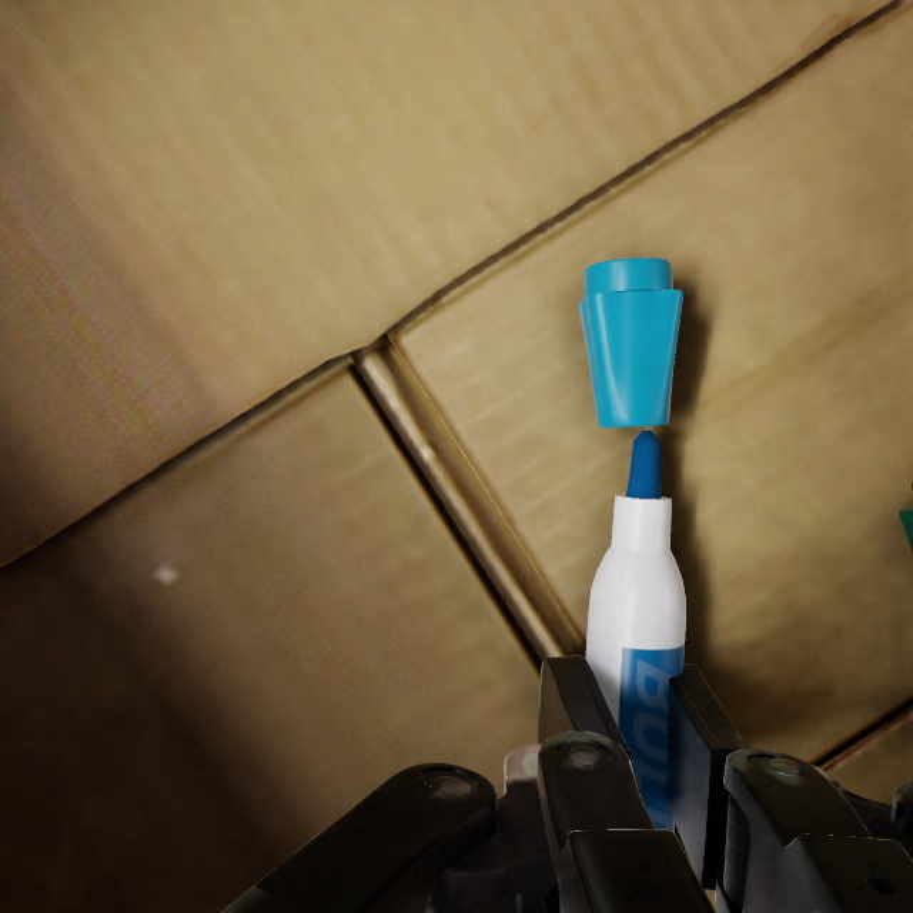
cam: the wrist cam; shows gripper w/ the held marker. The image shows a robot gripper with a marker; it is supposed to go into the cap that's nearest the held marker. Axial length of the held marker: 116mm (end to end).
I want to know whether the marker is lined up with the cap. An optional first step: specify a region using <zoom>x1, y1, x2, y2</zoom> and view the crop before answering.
<zoom>560, 370, 790, 600</zoom>
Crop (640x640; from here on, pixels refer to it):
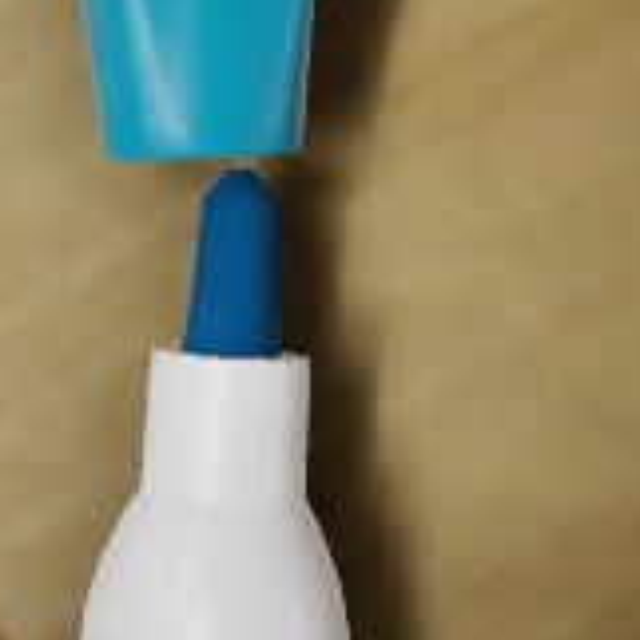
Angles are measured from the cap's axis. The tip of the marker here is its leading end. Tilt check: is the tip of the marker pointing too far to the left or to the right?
right
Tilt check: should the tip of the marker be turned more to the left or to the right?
left
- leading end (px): [240, 169]
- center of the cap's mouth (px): [202, 156]
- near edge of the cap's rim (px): [201, 158]
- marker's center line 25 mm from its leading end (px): [219, 551]
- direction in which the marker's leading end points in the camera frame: [0.05, -1.00, -0.05]
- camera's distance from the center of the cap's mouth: 16.3 cm
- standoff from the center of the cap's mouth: 1 mm
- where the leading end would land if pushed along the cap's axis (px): [240, 155]
